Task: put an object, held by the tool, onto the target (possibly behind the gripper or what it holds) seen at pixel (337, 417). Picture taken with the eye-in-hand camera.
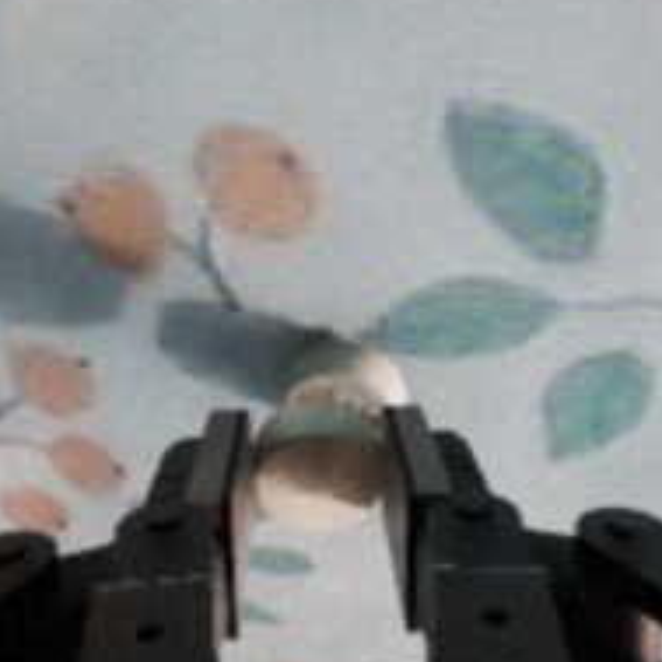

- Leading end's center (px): (316, 448)
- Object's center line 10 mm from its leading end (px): (317, 485)
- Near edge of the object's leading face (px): (329, 397)
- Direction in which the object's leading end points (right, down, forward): [-0.06, -0.52, 0.85]
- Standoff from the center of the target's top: 10 mm
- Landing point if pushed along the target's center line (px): (328, 409)

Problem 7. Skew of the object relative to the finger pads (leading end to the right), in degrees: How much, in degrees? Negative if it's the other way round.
0

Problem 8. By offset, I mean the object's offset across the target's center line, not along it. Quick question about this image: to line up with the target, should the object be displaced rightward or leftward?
It should be displaced rightward.

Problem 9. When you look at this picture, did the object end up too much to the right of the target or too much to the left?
left

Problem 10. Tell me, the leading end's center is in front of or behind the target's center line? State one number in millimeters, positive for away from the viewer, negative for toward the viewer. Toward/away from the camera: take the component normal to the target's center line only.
-1

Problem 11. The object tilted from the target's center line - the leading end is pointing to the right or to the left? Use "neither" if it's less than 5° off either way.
Left

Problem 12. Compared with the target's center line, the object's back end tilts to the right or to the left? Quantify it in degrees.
12° right

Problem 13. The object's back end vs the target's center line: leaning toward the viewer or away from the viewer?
Toward

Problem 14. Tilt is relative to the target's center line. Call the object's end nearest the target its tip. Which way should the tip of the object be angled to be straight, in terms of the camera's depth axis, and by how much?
Toward the camera, 11°
